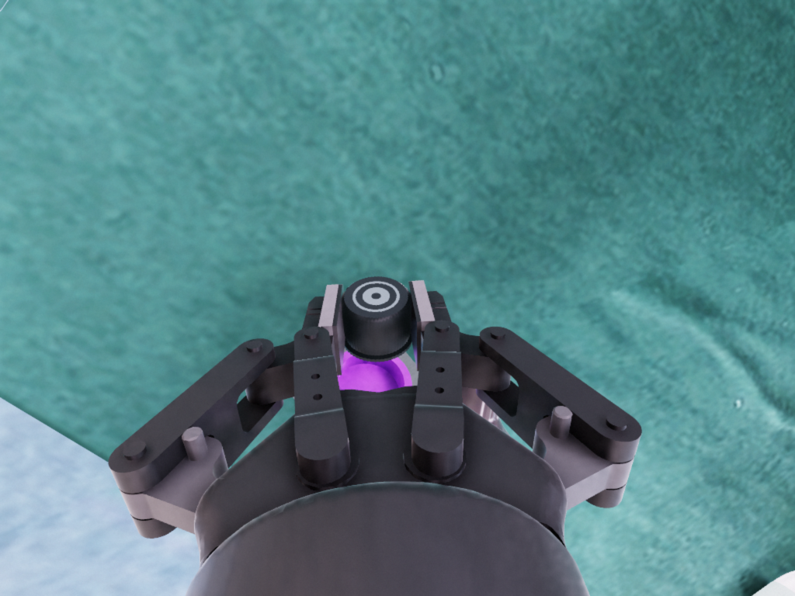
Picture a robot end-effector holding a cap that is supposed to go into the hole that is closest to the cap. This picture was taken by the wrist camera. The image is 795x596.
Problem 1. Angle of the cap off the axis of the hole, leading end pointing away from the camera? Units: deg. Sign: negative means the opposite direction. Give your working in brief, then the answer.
Leading end at x=377, y=334
20 mm back along its center line: x=376, y=299
If it were straight, that would be at x=387, y=304
The difference has a component of 1.6 px away from the camera
At about 1.77 px/mm, that's 1.6 / 1.77 = 0.9 mm
Its back end leans asin(0.9 / 20) = 3° that way, so its leading end points toward the camera
Answer: -3
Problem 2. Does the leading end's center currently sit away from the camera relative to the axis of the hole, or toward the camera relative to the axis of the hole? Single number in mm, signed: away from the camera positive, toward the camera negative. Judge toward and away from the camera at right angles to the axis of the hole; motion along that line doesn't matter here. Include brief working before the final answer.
Leading end at x=377, y=334, hole at x=372, y=379
Gap along the axis ≈ 35.5 mm
Pushed straight in, it lands at x=363, y=379
Its miss has a component of 2.8 px toward the camera
Scale that way ≈ 1.71 px/mm
Offset = 2.8 / 1.71 = 1.6 mm
Answer: -1.6
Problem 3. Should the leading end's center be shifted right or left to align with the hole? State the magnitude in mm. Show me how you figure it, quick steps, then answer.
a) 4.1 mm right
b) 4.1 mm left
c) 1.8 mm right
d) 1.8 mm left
Leading end at x=377, y=334, hole at x=372, y=379
Gap along the axis ≈ 35.5 mm
Pushed straight in, it lands at x=363, y=379
Its miss has a component of 8.3 px left
Scale that way ≈ 2.04 px/mm
Offset = 8.3 / 2.04 = 4.1 mm
Answer: a
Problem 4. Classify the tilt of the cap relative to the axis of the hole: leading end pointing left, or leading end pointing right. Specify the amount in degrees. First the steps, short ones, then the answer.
Leading end at x=377, y=334
20 mm back along its center line: x=376, y=299
If it were straight, that would be at x=387, y=304
The difference has a component of 12.1 px left
At about 2.47 px/mm, that's 12.1 / 2.47 = 4.9 mm
Its back end leans asin(4.9 / 20) = 14° that way, so its leading end points right
Answer: right, 14°
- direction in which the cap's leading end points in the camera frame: [0.00, 0.76, 0.65]
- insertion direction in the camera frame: [-0.23, 0.67, 0.70]
